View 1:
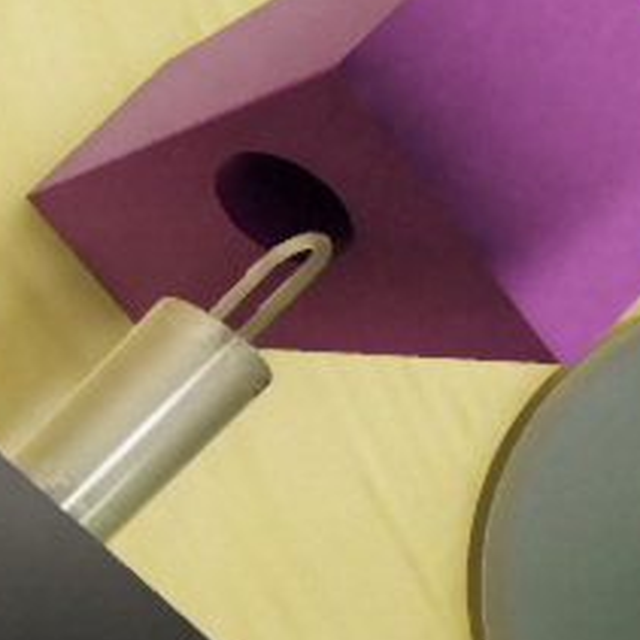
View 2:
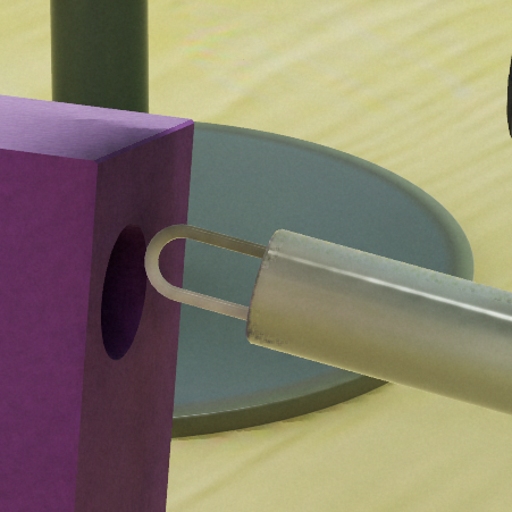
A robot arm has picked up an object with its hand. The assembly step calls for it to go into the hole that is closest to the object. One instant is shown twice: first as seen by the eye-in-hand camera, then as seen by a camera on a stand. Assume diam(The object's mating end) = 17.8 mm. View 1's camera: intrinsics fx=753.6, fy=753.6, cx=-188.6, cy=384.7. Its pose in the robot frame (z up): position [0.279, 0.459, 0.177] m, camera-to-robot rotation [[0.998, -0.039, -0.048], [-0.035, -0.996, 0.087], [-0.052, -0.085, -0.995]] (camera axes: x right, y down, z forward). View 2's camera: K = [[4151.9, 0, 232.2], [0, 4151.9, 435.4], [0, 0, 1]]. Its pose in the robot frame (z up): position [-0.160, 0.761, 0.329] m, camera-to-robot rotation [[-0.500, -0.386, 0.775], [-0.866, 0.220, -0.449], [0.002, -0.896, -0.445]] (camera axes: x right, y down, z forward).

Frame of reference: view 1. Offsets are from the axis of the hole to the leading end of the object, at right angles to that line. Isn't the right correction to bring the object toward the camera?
No
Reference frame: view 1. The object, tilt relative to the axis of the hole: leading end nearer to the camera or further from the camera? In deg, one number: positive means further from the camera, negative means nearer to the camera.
-10
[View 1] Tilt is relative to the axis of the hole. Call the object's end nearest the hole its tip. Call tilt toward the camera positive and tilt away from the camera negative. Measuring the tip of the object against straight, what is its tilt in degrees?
+10°
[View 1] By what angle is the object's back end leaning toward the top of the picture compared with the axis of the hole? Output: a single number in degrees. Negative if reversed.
-2
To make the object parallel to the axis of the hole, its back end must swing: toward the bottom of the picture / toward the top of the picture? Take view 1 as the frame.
up
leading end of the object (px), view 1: (318, 234)
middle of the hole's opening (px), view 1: (279, 210)
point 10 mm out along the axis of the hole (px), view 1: (229, 259)
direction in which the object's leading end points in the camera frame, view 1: [0.66, -0.74, -0.14]
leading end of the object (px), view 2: (145, 252)
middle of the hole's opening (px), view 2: (124, 291)
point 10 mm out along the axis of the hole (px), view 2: (187, 300)
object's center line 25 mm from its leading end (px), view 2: (304, 296)
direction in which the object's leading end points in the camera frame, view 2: [-0.95, -0.27, 0.14]
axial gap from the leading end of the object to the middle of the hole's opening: 1.6 mm
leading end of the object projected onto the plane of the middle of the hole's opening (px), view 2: (135, 251)
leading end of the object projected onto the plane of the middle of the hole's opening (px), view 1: (327, 226)
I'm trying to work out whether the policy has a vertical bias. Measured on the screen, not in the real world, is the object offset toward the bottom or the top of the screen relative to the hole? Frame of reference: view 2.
Top
